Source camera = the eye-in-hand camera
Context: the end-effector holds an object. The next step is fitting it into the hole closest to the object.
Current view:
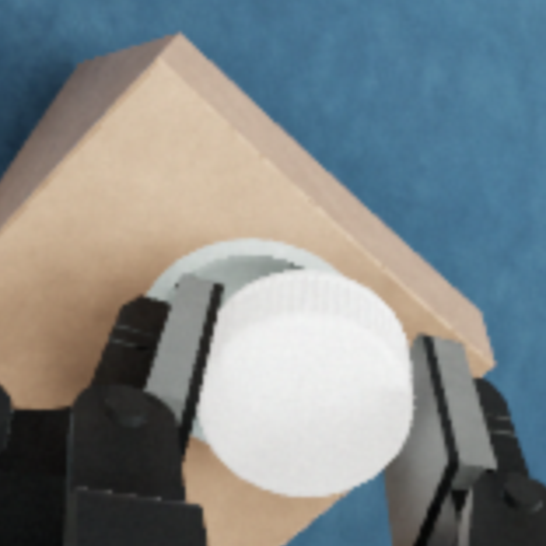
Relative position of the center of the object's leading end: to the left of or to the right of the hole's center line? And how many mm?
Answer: right, 8.5 mm
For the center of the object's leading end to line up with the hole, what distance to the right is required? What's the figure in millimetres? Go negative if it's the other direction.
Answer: -8.5
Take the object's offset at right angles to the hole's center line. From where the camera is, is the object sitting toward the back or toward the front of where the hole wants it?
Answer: front
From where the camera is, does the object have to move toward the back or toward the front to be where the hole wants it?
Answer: back
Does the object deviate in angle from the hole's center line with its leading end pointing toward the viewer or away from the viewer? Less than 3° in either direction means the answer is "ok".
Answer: ok
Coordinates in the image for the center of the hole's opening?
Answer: (255, 352)
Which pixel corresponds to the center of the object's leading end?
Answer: (306, 364)
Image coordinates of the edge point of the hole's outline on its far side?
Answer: (245, 440)
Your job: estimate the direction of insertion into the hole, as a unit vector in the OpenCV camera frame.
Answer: [-0.06, -0.20, 0.98]
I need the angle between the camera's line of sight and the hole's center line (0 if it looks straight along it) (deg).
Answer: 28°
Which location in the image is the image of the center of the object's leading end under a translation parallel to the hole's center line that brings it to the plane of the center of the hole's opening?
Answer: (310, 309)
